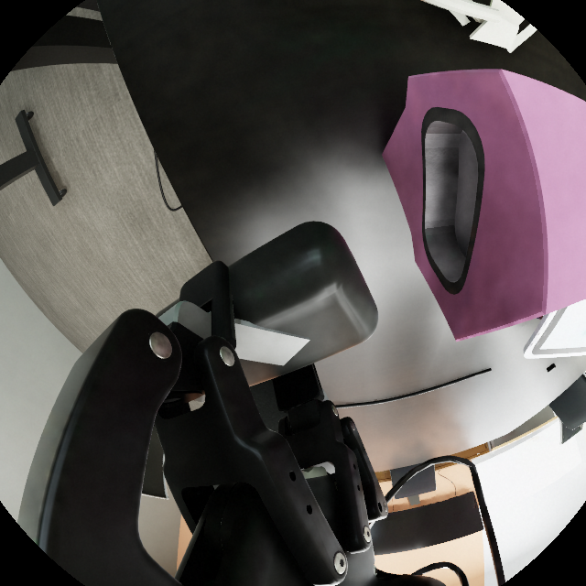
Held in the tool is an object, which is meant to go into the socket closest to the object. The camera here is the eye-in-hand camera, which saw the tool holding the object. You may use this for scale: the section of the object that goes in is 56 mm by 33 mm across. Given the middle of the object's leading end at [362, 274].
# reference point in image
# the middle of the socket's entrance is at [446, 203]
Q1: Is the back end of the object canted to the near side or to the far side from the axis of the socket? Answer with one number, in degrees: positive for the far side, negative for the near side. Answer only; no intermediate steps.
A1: 4

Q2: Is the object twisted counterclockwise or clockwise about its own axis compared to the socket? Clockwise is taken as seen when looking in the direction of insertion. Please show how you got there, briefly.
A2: Across its leading end, its midline runs from [353, 258] to [371, 293]
Matched to the socket, that would run from [354, 260] to [370, 291]
So it's rolled about 6° clockwise
Answer: Clockwise

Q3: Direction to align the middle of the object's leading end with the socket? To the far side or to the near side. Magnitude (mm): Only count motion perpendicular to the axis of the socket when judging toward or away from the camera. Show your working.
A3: Leading end at [362, 274], socket at [446, 203]
Gap along the axis ≈ 33.5 mm
Pushed straight in, it lands at [440, 261]
Its miss has a component of 14.7 px to the far side
Scale that way ≈ 1.13 px/mm
Offset = 14.7 / 1.13 = 13.0 mm
Answer: Near side, 13.0 mm

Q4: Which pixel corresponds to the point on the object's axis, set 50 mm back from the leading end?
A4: [254, 327]

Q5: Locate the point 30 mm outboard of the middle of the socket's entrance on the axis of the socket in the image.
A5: [366, 213]

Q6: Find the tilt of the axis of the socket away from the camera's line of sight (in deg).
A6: 62 degrees

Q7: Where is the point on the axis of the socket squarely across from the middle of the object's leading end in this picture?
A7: [355, 215]

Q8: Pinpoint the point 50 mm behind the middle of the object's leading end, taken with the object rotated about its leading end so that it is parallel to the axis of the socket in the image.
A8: [239, 295]
